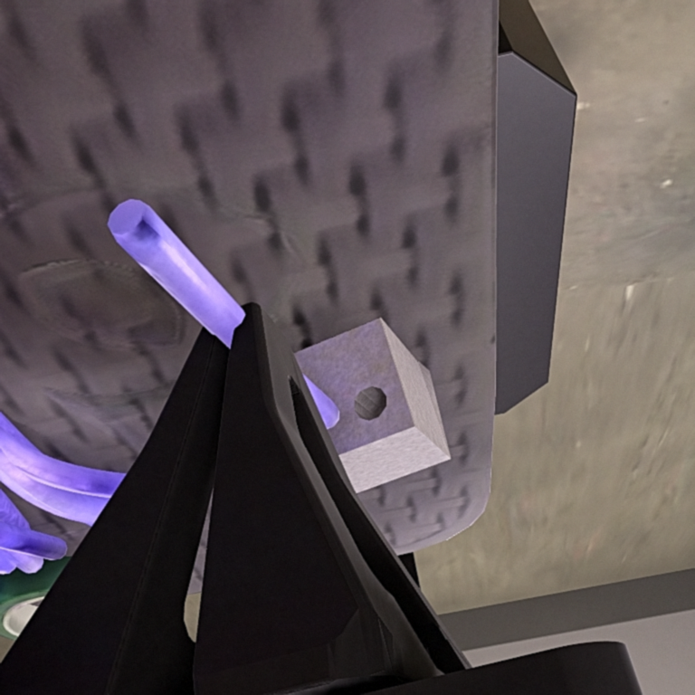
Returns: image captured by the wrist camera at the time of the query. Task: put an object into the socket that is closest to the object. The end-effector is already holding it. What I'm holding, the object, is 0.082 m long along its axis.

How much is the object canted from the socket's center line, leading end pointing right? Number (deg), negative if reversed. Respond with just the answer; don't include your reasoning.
0
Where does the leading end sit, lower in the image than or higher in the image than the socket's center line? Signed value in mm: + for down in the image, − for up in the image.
4.0
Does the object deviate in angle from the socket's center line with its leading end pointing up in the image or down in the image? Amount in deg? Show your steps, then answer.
Leading end at [328, 418]
50 mm back along its center line: [227, 317]
If it were straight, that would be at [224, 347]
The difference has a component of 29.9 px up in the image
At about 5.42 px/mm, that's 29.9 / 5.42 = 5.5 mm
Its rear end leans asin(5.5 / 50) = 6° that way, so its leading end points down in the image
So: 6° down
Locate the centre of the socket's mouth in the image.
[370, 403]
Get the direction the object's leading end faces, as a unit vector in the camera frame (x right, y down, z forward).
[0.33, 0.42, 0.84]
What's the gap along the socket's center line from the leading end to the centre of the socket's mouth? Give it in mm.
4.8 mm
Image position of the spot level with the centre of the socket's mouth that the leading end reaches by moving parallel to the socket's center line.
[335, 423]
